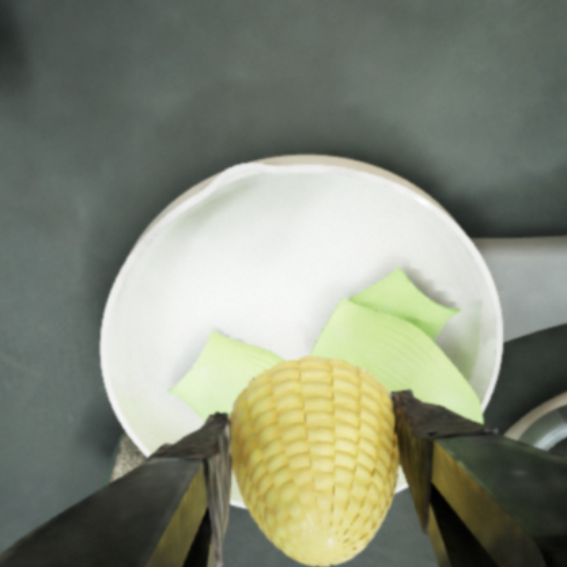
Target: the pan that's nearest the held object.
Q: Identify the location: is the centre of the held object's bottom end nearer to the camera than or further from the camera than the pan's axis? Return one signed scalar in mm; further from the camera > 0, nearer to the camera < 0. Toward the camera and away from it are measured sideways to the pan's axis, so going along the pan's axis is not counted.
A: -12
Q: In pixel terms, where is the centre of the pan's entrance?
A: [304, 367]
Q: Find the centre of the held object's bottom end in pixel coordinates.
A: [313, 424]
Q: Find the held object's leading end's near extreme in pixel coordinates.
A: [306, 352]
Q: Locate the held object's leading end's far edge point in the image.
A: [319, 487]
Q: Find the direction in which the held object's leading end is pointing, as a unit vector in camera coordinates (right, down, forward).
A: [-0.07, -0.54, 0.84]
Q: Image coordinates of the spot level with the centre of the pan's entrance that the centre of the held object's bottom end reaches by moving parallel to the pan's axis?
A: [304, 332]
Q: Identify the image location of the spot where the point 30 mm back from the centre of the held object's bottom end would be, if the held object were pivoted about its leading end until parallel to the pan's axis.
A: [322, 518]
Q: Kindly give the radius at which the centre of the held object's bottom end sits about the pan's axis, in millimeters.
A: 12 mm
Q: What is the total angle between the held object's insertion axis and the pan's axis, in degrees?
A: 0°
